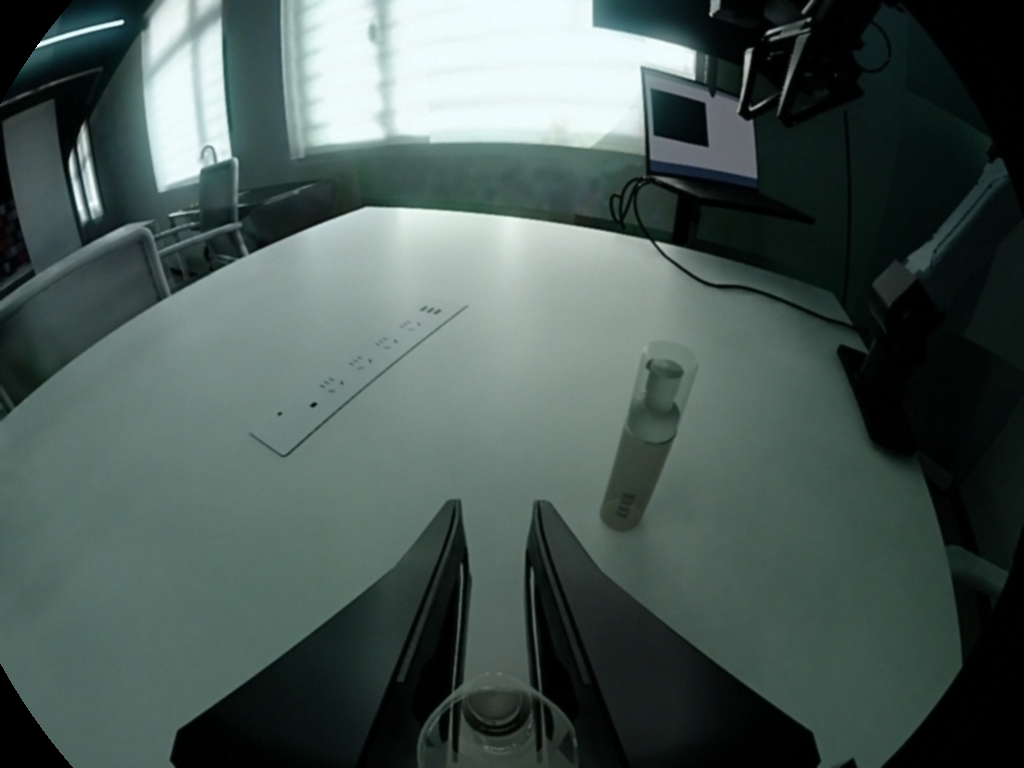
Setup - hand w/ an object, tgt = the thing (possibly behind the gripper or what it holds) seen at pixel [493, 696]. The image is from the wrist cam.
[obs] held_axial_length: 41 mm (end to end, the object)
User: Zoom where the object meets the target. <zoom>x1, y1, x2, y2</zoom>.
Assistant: <zoom>400, 558, 610, 768</zoom>
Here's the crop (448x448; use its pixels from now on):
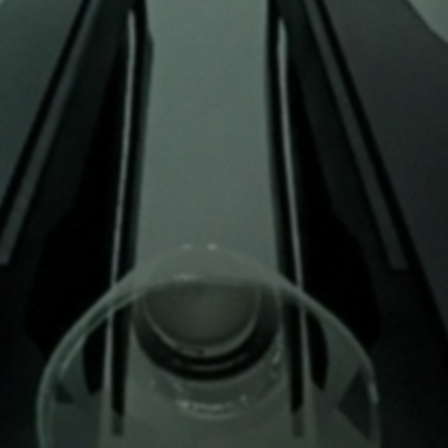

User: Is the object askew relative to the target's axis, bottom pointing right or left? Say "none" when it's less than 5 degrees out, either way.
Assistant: none

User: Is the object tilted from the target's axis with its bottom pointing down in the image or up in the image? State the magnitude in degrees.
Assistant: 14 degrees up

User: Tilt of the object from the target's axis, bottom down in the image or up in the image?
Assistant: Up

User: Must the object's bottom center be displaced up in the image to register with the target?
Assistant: Yes

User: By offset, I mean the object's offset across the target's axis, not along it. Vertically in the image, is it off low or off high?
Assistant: Low

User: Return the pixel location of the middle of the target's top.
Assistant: (199, 294)

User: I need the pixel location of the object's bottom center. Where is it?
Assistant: (203, 344)

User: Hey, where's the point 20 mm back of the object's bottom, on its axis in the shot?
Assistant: (206, 375)

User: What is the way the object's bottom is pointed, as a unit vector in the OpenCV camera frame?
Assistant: [-0.05, 0.63, 0.78]

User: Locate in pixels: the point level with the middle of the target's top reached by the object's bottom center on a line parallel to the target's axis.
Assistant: (205, 349)
